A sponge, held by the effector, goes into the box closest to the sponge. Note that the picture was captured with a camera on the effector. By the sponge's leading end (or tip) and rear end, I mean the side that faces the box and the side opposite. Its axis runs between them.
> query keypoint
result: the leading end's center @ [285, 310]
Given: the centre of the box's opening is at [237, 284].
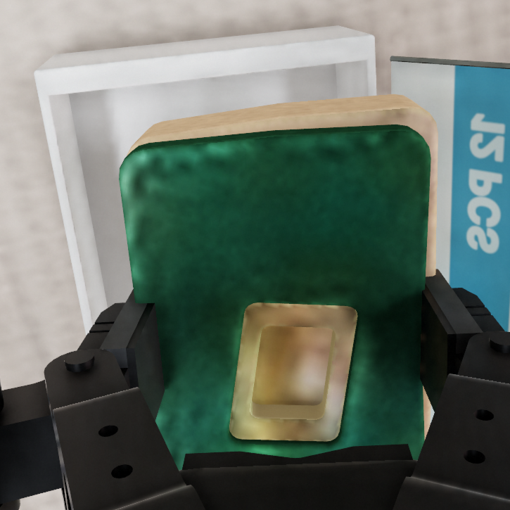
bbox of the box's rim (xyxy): [49, 63, 377, 475]
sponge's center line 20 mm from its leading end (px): [287, 349]
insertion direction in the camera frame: [-0.18, -0.32, 0.93]
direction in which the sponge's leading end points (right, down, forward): [-0.01, -0.29, 0.96]
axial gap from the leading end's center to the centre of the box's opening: 19.8 mm
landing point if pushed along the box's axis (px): [272, 277]
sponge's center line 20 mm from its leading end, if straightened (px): [301, 350]
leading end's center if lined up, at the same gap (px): [246, 318]

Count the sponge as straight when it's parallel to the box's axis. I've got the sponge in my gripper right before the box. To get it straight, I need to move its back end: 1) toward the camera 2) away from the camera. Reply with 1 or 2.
2

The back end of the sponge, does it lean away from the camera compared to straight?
No

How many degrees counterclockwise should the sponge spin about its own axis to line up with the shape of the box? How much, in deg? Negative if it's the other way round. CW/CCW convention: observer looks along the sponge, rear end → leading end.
0.8

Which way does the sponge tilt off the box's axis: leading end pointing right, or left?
right

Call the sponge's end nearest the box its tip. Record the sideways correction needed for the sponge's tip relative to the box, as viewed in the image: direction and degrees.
Left, 9.2°
